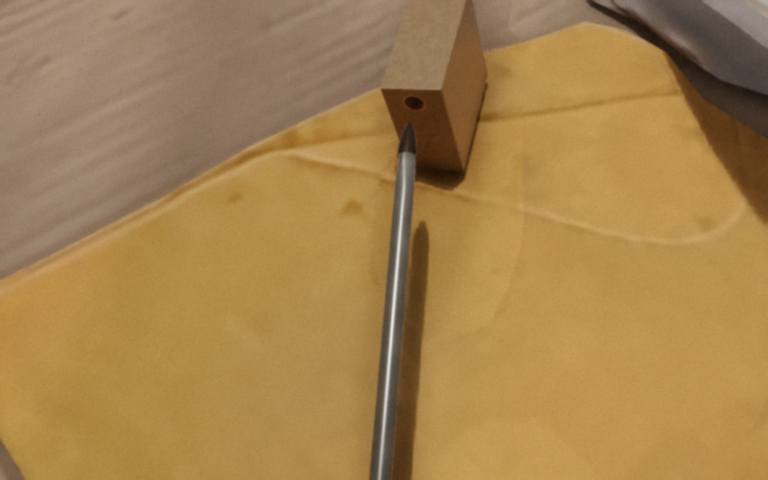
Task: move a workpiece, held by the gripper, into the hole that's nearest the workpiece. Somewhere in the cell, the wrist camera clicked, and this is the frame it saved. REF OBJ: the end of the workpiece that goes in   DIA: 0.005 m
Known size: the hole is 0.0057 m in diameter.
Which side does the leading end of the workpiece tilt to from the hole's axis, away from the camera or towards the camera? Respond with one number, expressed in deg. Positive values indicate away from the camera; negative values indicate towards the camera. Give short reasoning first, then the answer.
If it were straight, the workpiece would be seen about 54° from end-on
It's seen about 58° from end-on
Its rear end leans 58 - 54 = 4° away from the camera, so its leading end points towards the camera
Answer: -4

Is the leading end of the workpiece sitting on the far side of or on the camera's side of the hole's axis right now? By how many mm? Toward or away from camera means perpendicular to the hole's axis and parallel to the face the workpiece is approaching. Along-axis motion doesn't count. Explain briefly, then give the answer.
Leading end at (409, 123), hole at (414, 103)
Gap along the axis ≈ 12.2 mm
Pushed straight in, it lands at (420, 88)
Its miss has a component of 16.0 px towards the camera
Scale that way ≈ 2.29 px/mm
Offset = 16.0 / 2.29 = 7.0 mm
Answer: Camera's side, 7.0 mm

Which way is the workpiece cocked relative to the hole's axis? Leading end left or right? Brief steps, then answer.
Leading end at (409, 123)
50 mm back along its center line: (395, 302)
If it were straight, that would be at (360, 289)
The difference has a component of 36.7 px right
At about 4.22 px/mm, that's 36.7 / 4.22 = 8.7 mm
Its rear end leans asin(8.7 / 50) = 10° that way, so its leading end points left
Answer: Left

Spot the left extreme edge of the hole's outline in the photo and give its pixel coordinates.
(404, 100)

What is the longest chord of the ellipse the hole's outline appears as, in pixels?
21 px

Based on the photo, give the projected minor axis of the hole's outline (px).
13 px
